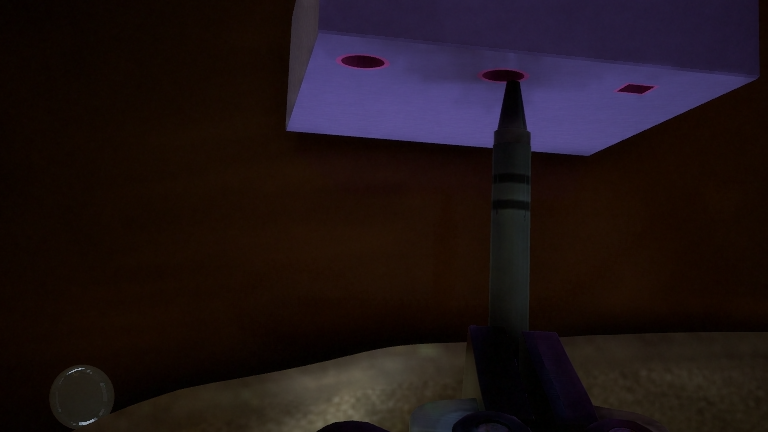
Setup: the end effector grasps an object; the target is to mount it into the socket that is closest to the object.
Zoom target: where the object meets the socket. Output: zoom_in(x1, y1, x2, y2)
zoom_in(420, 60, 620, 260)
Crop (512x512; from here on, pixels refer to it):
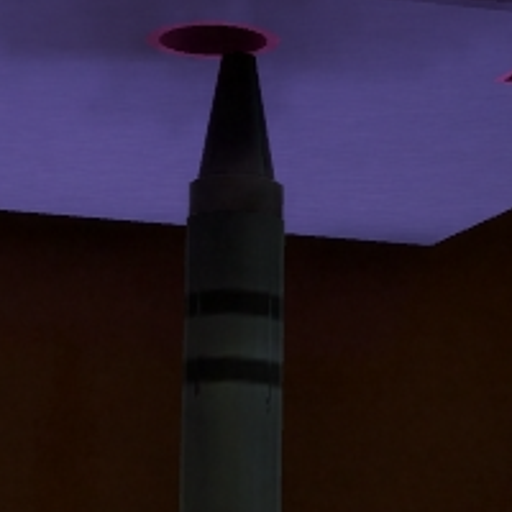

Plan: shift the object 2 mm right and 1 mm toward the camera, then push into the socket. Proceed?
No. That move goes the wrong way. Swing the object's back end 5° away from the camera, pivoting on its leading end. Shift the object 2 mm left and 1 mm toward the camera. Then push it straight in.
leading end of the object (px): (238, 51)
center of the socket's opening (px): (213, 40)
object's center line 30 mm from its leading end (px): (231, 398)
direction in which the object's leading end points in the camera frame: [0.05, -0.97, 0.22]
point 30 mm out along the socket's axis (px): (204, 394)

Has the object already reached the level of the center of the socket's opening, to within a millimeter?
yes
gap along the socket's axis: 1 mm
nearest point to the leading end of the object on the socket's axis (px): (213, 47)
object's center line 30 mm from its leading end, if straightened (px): (230, 404)
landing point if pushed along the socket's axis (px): (239, 44)
